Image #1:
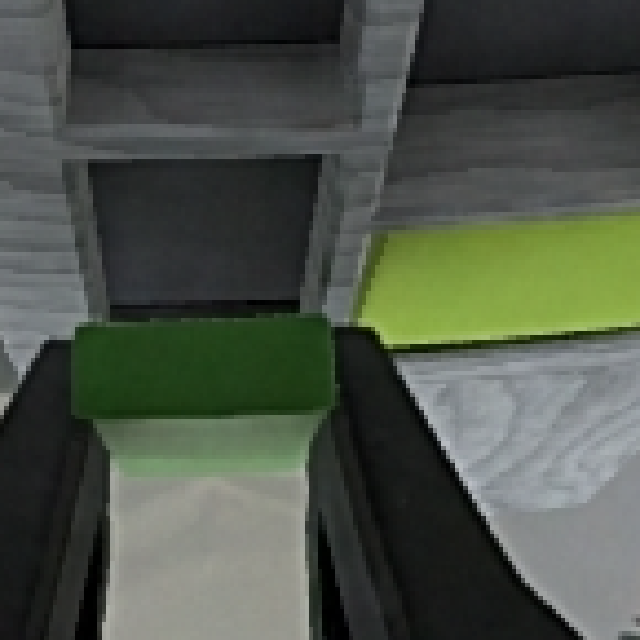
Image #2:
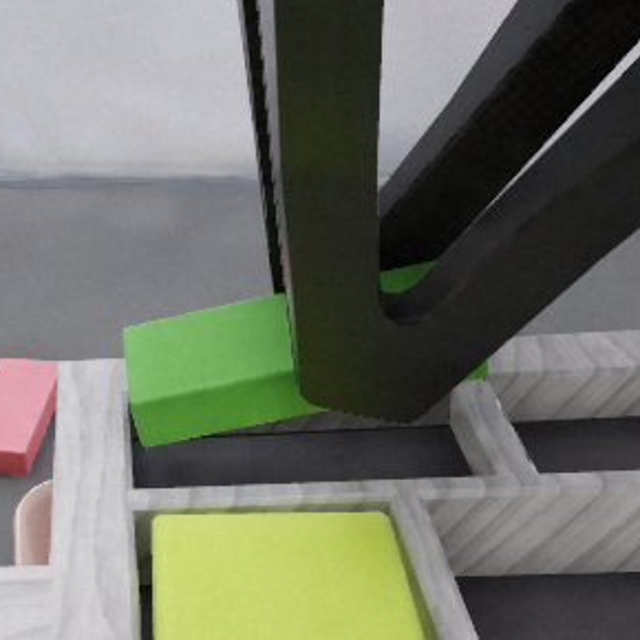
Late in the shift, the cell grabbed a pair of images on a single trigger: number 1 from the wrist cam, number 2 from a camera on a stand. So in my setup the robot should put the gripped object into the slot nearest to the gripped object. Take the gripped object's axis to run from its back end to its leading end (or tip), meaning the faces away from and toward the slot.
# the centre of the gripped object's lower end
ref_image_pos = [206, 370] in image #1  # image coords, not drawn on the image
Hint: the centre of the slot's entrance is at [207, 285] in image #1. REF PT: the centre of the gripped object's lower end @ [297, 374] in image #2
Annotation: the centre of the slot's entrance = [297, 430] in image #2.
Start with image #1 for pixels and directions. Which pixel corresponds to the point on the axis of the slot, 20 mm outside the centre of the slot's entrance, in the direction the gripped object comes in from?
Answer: [213, 488]
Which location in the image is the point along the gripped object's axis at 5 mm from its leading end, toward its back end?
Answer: [208, 424]
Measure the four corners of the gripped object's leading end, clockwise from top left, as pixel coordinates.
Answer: [71, 320], [331, 310], [299, 402], [119, 409]
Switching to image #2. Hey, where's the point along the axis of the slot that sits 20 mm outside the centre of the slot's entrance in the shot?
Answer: [297, 301]
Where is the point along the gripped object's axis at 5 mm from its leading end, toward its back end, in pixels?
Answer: [290, 343]
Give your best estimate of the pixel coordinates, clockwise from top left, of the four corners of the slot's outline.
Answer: [124, 393], [454, 377], [502, 473], [128, 486]
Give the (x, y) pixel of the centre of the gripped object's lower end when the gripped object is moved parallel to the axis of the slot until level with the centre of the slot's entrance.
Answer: [298, 428]
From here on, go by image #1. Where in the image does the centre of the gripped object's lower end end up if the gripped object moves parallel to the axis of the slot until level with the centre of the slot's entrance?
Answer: [203, 284]
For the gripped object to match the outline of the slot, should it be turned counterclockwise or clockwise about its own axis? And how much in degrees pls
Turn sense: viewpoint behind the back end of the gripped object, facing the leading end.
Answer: 1.7 deg clockwise
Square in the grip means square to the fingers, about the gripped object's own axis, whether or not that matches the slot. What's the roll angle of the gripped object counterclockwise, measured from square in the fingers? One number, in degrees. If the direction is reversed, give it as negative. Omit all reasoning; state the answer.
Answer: +1.6
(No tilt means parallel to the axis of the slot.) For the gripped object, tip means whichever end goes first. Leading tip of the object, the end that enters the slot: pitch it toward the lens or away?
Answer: Away
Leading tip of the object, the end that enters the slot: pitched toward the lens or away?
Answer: Toward the lens
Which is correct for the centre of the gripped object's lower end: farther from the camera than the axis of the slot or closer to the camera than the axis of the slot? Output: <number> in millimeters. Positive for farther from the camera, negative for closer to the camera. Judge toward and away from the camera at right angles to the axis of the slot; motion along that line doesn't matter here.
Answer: -0.1
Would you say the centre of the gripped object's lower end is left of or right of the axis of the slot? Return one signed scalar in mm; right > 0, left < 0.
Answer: -0.3
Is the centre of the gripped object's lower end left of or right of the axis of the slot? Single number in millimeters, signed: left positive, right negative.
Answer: +0.3
